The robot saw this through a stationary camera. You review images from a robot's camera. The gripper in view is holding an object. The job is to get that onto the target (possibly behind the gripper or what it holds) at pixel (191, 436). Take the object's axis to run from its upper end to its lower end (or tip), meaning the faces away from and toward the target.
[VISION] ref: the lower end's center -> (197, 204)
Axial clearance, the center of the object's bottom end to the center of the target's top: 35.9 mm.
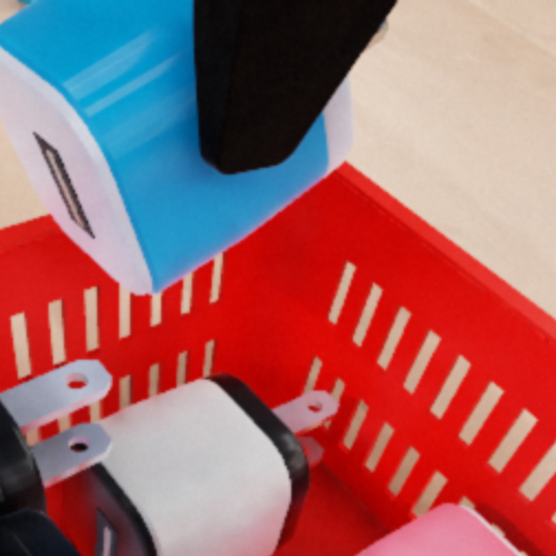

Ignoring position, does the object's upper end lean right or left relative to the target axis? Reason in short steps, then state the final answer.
Lower end at (197, 204)
20 mm back along its center line: (163, 74)
If it were straight, that would be at (215, 64)
The difference has a component of 49.3 px left
At about 8.34 px/mm, that's 49.3 / 8.34 = 5.9 mm
Its upper end leans asin(5.9 / 20) = 17° that way, so its lower end points right
Final answer: Left
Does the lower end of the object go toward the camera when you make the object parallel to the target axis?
Yes
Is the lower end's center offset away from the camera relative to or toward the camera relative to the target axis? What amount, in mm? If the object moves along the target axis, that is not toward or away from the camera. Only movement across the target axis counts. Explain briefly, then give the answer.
Lower end at (197, 204), target at (191, 436)
Gap along the axis ≈ 35.9 mm
Pushed straight on, it lands at (173, 386)
Its miss has a component of 46.1 px away from the camera
Scale that way ≈ 4.5 px/mm
Offset = 46.1 / 4.5 = 10.2 mm
Final answer: 10.2 mm away
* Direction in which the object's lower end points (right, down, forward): [0.20, 0.59, 0.78]
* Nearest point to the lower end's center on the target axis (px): (221, 254)
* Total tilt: 19°
